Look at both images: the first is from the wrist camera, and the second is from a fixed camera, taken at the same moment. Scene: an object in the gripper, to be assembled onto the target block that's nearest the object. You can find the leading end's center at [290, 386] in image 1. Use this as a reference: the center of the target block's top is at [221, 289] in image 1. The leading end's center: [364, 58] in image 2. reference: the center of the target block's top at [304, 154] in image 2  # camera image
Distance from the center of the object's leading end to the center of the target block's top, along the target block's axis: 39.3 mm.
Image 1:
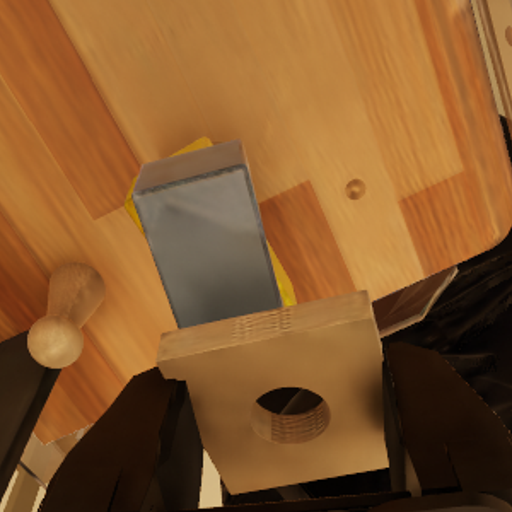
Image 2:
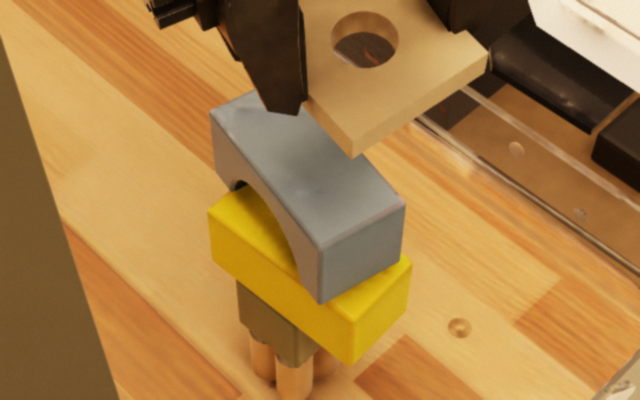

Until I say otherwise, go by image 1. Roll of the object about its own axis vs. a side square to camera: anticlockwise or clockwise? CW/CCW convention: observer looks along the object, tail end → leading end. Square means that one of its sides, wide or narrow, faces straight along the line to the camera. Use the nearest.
Anticlockwise

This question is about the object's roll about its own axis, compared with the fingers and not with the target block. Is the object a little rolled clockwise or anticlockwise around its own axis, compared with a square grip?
Anticlockwise

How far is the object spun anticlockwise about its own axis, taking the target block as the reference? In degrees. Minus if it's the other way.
4.4

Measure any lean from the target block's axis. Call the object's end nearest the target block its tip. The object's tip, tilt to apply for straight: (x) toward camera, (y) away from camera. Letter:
y

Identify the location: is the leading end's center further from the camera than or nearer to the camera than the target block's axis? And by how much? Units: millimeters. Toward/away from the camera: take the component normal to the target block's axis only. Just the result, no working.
Further, 7.2 mm

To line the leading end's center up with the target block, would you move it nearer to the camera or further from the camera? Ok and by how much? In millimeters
Nearer, 7.2 mm

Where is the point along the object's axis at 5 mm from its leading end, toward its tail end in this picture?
[291, 402]

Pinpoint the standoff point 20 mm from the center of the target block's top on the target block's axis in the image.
[222, 324]

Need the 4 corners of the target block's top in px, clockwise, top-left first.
[128, 193], [247, 163], [299, 370], [199, 394]

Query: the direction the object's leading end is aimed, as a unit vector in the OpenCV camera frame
[0.00, -0.66, 0.75]

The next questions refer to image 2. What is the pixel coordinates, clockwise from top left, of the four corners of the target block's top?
[206, 108], [291, 68], [408, 202], [319, 250]

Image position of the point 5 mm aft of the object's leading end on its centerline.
[365, 47]

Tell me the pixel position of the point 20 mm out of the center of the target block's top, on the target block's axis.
[304, 107]

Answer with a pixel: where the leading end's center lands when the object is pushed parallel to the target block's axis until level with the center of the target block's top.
[359, 156]

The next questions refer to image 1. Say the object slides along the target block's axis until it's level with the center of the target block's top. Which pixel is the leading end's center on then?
[275, 308]
